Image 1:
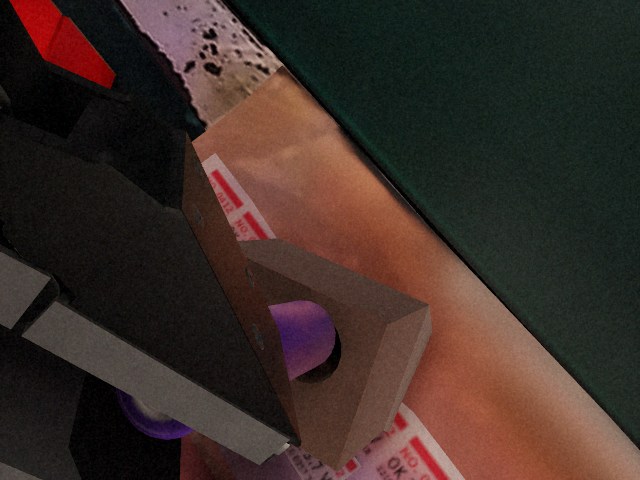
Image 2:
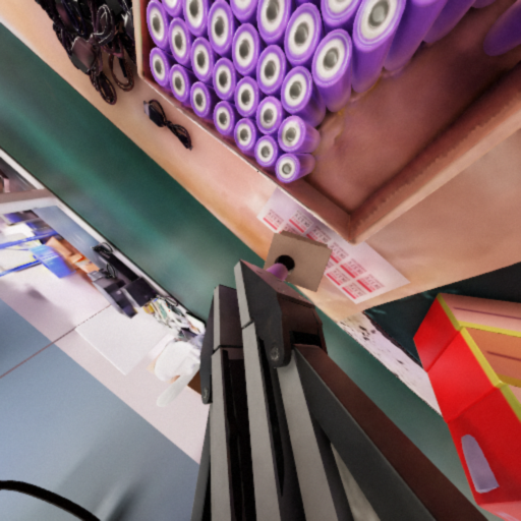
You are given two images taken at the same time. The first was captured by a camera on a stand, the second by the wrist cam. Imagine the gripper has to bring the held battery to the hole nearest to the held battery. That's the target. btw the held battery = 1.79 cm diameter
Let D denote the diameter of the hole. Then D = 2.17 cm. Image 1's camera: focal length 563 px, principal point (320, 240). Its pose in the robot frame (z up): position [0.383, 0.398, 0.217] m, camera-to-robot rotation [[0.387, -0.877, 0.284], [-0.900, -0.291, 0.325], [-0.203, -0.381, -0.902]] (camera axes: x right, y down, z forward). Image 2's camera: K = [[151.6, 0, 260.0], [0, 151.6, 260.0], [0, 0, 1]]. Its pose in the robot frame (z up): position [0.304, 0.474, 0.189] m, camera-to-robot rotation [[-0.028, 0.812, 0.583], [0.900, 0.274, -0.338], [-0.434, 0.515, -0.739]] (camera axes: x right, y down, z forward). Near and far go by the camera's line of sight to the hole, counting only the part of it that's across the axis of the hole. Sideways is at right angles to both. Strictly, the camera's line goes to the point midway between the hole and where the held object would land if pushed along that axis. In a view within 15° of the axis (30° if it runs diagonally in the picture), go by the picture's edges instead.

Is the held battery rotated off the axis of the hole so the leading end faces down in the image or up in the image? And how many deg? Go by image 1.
1 deg down
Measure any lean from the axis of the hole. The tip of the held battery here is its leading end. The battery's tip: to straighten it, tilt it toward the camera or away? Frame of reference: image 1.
Toward, by 10°.
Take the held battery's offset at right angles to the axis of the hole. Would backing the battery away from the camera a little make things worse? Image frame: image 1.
No
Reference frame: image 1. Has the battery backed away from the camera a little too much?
No
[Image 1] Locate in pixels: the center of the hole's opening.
(306, 345)
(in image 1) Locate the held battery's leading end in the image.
(304, 334)
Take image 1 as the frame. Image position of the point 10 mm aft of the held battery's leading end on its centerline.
(290, 338)
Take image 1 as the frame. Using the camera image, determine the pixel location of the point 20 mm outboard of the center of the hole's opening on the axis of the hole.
(267, 361)
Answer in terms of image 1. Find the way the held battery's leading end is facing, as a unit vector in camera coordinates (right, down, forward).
[0.33, 0.04, 0.94]
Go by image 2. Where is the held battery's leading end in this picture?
(279, 271)
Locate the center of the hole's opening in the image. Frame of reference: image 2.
(284, 265)
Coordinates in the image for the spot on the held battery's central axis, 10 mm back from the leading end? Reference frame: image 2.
(276, 274)
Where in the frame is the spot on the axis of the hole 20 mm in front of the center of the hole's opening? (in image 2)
(282, 268)
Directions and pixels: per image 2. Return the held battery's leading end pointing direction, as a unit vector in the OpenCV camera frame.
[0.39, -0.19, 0.90]
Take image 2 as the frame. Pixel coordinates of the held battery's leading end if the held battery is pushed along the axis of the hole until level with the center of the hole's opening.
(280, 270)
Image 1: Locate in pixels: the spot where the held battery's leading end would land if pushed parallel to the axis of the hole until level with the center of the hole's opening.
(319, 328)
